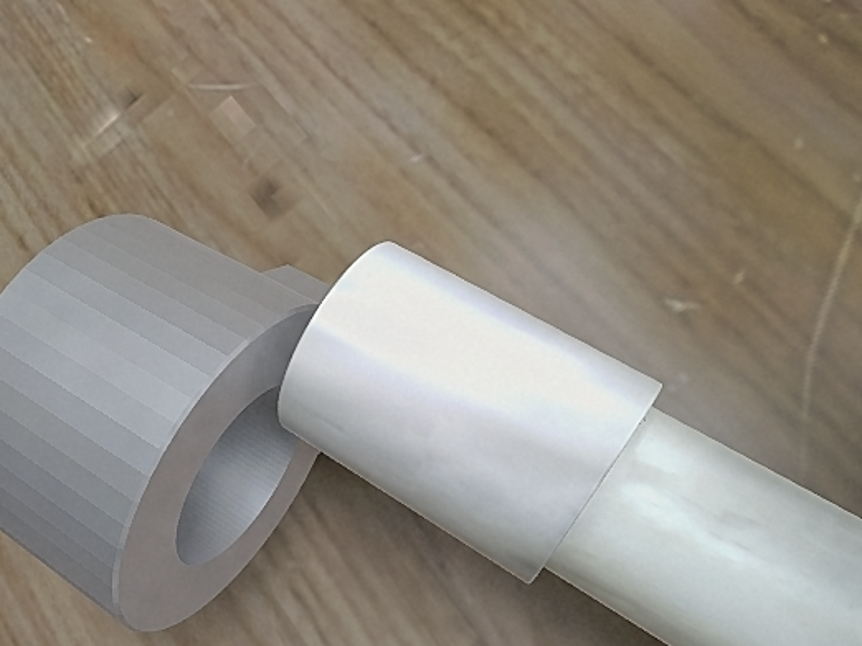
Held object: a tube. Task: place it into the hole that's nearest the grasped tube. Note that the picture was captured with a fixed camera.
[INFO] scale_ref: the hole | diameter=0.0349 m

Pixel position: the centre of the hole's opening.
[243, 476]
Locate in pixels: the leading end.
[339, 338]
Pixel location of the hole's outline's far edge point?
[276, 486]
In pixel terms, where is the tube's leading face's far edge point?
[358, 359]
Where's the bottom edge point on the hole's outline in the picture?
[192, 565]
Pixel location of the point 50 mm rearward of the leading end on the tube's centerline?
[633, 509]
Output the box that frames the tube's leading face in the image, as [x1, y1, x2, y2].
[276, 240, 398, 427]
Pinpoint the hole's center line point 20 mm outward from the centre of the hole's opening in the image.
[343, 539]
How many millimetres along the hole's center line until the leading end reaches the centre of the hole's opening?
4 mm
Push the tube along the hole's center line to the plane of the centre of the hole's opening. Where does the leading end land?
[319, 327]
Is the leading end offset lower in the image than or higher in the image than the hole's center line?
higher
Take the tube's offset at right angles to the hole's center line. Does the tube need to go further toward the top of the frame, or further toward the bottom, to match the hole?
Further toward the bottom
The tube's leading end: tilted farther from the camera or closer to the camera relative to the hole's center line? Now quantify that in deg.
closer, 3°
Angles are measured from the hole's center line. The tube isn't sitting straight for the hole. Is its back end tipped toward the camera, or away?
Away
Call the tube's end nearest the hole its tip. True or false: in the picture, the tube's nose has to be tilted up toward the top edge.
False
